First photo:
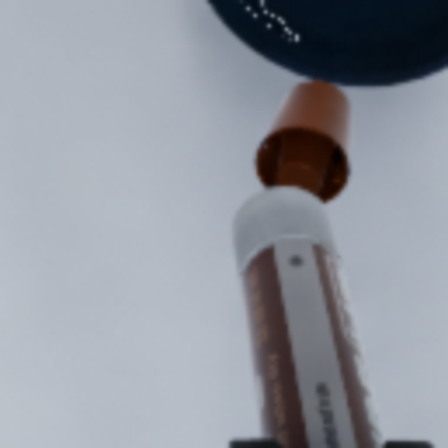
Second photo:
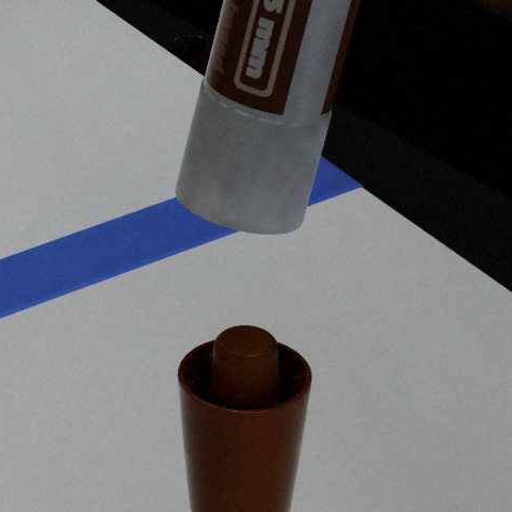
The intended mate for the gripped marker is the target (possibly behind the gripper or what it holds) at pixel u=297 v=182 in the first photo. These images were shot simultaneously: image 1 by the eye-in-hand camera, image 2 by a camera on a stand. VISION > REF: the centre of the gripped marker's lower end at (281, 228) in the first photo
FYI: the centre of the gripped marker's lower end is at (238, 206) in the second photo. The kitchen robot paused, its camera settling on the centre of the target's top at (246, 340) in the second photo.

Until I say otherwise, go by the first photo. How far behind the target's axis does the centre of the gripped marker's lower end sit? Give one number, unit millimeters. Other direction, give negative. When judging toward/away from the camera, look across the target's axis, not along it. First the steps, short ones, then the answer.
The first photo: leading end at (281, 228), target at (297, 182)
The second photo: leading end at (238, 206), target at (246, 340)
Let g be the gap along the axis, d the offset away from the first photo's camera, and s the offset to the right in the first photo
s ≈ -0.6 mm
In the first photo it looks 8.7 mm out along the axis: 0.56 g + 0.83 d = 8.7
In the second photo it looks 18.0 mm out along the axis: 0.83 g - 0.53 d + 0.19 s = 18.0
Solving: g = 19.9 mm, d = -3.0 mm
Answer: -3.0

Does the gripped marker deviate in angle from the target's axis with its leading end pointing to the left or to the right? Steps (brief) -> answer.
Leading end at (281, 228)
50 mm back along its center line: (317, 413)
If it were straight, that would be at (226, 420)
The difference has a component of 85.2 px to the right
At about 6.8 px/mm, that's 85.2 / 6.8 = 12.5 mm
Its back end leans asin(12.5 / 50) = 14° that way, so its leading end points to the left
Answer: left

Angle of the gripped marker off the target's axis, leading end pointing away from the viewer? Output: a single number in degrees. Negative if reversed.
6
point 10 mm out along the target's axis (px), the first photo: (289, 211)
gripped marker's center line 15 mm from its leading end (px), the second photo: (264, 105)
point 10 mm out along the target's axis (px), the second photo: (248, 279)
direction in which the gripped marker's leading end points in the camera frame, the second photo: [-0.24, 0.88, 0.41]
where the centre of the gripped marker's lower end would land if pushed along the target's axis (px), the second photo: (235, 329)
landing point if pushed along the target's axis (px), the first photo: (298, 169)

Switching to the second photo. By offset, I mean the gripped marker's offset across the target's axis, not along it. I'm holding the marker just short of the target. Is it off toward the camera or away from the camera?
It's off away from the camera.

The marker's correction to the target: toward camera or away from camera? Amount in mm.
Toward camera, 2.6 mm.
